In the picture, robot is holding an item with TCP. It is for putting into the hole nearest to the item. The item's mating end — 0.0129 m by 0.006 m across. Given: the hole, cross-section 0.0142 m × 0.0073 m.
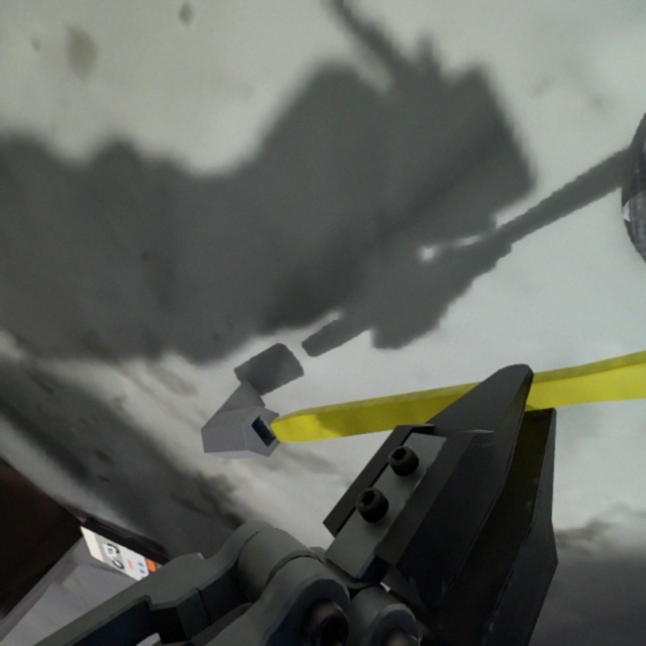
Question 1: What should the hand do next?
Turn the item 7 degrees counterclockwise, as seen from its tail end. Then slide it straight in.
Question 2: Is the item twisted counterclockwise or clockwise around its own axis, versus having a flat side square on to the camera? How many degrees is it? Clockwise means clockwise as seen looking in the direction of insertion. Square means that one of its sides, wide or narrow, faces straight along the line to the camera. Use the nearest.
counterclockwise, 29 degrees
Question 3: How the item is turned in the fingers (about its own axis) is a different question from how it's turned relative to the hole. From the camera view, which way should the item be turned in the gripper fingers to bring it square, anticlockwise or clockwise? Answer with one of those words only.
anticlockwise
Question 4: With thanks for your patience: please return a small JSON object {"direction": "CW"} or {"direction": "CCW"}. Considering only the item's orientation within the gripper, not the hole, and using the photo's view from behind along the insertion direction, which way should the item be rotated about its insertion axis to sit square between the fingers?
{"direction": "CCW"}
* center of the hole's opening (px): (263, 431)
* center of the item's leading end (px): (277, 429)
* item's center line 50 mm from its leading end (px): (359, 417)
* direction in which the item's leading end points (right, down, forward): [-0.67, 0.28, 0.69]
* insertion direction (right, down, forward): [-0.68, 0.27, 0.68]
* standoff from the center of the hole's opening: 11.1 mm
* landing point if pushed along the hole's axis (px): (264, 431)
